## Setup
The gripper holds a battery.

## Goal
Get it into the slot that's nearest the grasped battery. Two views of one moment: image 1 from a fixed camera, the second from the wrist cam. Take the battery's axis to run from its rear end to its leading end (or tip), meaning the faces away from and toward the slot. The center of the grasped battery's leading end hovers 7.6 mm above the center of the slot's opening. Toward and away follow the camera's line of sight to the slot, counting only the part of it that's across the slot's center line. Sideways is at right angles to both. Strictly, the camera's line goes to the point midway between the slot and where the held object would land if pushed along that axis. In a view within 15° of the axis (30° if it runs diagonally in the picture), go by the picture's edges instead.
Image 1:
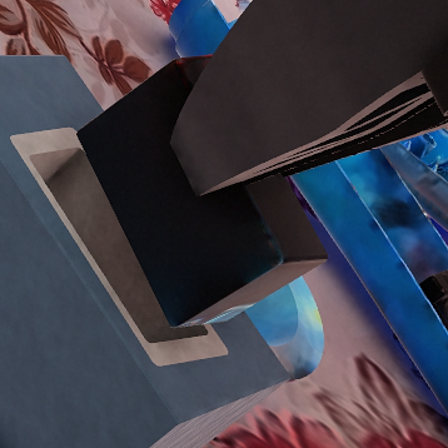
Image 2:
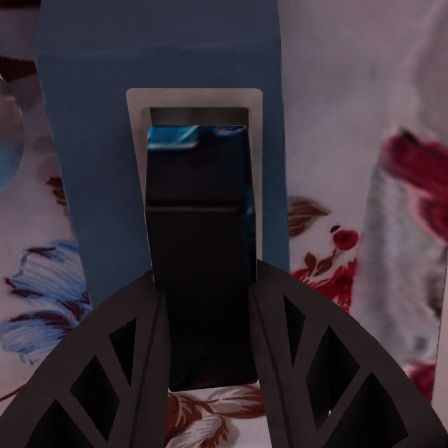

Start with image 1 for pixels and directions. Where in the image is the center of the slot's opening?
(115, 244)
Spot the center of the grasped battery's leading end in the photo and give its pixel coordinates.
(145, 227)
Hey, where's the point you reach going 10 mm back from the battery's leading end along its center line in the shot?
(185, 201)
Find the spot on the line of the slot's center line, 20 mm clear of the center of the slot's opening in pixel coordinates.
(186, 179)
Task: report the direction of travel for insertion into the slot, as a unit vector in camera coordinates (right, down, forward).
[-0.63, 0.59, 0.50]
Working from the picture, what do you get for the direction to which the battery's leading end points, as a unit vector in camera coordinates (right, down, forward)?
[-0.70, 0.47, 0.54]
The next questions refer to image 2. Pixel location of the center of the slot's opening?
(204, 189)
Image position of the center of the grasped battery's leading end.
(206, 211)
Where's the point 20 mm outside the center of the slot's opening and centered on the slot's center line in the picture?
(206, 266)
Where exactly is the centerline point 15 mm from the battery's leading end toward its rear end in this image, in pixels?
(208, 262)
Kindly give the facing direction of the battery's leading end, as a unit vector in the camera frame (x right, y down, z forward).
[-0.03, -0.56, 0.83]
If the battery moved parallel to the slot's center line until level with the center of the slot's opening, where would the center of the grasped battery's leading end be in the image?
(206, 183)
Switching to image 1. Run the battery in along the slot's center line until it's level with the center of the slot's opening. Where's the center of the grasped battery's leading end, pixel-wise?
(119, 251)
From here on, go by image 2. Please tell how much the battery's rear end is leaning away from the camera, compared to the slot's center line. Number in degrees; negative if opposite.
-8
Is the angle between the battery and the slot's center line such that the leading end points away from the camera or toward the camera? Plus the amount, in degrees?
Away, 8°
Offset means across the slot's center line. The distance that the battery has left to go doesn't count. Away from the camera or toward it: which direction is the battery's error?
Toward the camera.
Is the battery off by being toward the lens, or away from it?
Toward the lens, 2 mm.
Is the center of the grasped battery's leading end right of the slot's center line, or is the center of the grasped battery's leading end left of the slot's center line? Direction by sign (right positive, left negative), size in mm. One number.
0
